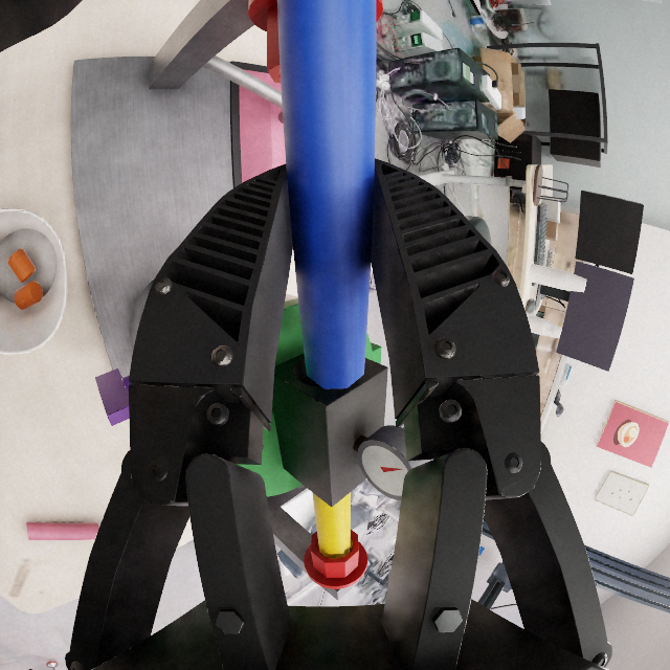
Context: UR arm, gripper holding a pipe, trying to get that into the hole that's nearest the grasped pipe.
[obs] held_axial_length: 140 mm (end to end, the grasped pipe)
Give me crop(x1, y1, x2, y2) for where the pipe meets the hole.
crop(170, 180, 560, 570)
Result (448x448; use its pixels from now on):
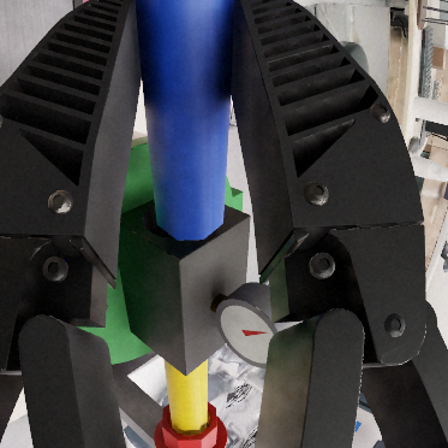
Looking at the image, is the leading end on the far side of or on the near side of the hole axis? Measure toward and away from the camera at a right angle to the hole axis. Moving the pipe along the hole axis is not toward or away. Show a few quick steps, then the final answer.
Leading end at (190, 217), hole at (180, 217)
Gap along the axis ≈ 6.9 mm
Pushed straight in, it lands at (190, 233)
Its miss has a component of 16.9 px to the near side
Scale that way ≈ 1.46 px/mm
Offset = 16.9 / 1.46 = 11.6 mm
Final answer: Near side
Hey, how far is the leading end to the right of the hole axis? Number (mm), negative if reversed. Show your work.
Leading end at (190, 217), hole at (180, 217)
Gap along the axis ≈ 6.9 mm
Pushed straight in, it lands at (190, 233)
Its miss has a component of 9.2 px right
Scale that way ≈ 2.73 px/mm
Offset = 9.2 / 2.73 = 3.4 mm
Final answer: 3.4
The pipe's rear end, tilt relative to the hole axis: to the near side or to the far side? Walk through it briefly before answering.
If it were straight, the pipe would be seen about 59° from end-on
It's seen about 43° from end-on
Its rear end leans 59 - 43 = 16° to the near side, so its leading end points to the far side
Final answer: Near side
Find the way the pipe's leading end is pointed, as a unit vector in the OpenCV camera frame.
[0.02, 0.75, 0.66]
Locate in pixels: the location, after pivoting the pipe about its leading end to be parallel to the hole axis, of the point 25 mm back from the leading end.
(188, 148)
